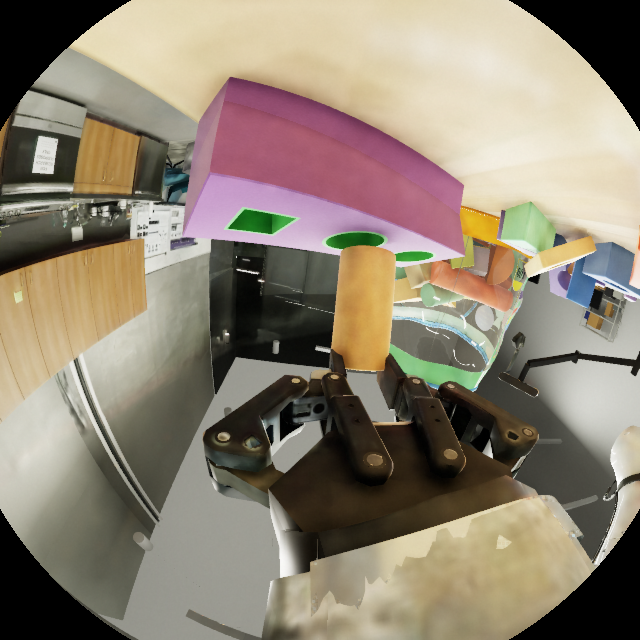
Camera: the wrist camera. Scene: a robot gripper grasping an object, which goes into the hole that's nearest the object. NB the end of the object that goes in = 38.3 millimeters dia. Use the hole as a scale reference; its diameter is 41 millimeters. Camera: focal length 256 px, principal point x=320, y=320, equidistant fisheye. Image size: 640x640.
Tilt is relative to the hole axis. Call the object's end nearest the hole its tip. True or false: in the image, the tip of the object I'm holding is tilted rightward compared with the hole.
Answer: True
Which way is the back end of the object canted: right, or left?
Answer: It's canted left.
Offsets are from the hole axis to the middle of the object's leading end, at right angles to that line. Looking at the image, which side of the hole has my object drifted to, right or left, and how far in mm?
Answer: Right, 8.6 mm
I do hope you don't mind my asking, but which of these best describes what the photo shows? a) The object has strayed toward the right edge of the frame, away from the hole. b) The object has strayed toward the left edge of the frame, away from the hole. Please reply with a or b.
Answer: a
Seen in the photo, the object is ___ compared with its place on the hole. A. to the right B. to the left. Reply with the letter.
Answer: A
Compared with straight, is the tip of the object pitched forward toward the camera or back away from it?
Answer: The tip is pitched back away from the camera.
